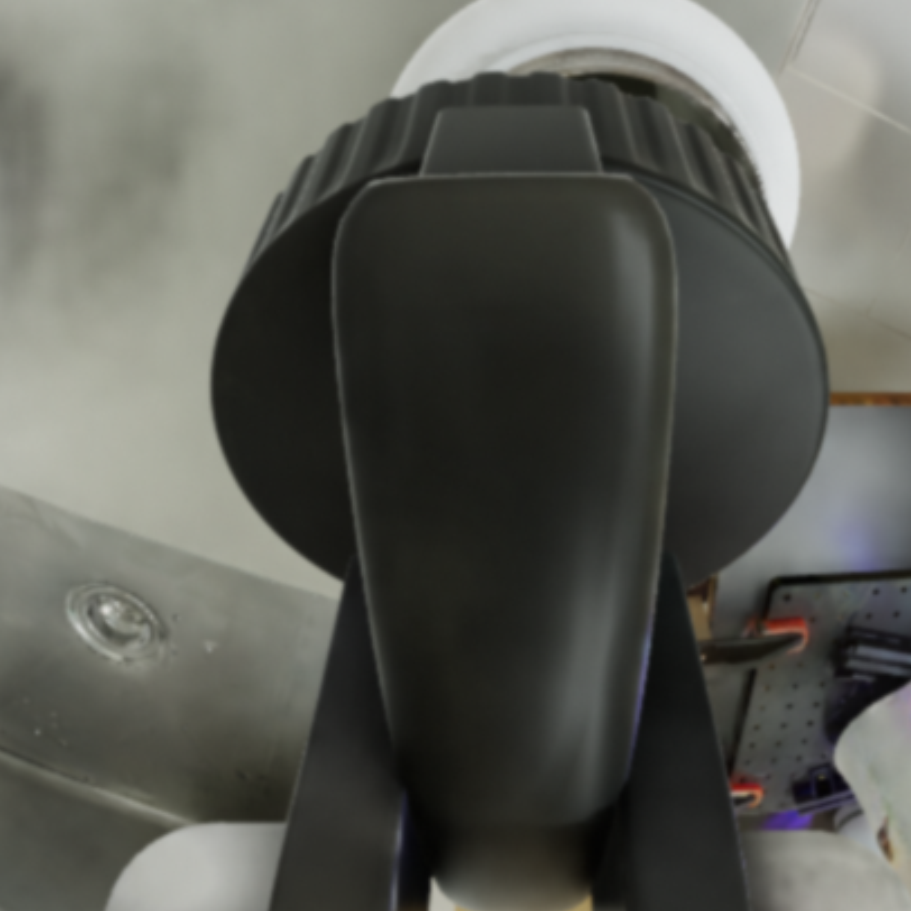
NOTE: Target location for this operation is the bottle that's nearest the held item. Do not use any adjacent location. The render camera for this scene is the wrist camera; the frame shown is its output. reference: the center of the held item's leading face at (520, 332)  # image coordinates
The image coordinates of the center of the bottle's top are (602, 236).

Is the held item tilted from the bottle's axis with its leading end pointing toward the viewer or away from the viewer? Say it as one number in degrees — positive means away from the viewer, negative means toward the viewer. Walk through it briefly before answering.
Leading end at (520, 332)
50 mm back along its center line: (513, 684)
If it were straight, that would be at (507, 593)
The difference has a component of 101.7 px away from the viewer
At about 9.13 px/mm, that's 101.7 / 9.13 = 11.1 mm
Its rear end leans asin(11.1 / 50) = 13° that way, so its leading end points toward the viewer
So: -13

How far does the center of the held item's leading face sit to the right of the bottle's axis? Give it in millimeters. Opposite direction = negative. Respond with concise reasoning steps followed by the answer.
Leading end at (520, 332), bottle at (602, 236)
Gap along the axis ≈ 35.3 mm
Pushed straight on, it lands at (523, 251)
Its miss has a component of 80.6 px to the left
Scale that way ≈ 6.04 px/mm
Offset = 80.6 / 6.04 = 13.3 mm
So: -13.3
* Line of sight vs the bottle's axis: 16°
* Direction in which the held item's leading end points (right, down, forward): [0.05, -0.71, 0.71]
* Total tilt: 13°
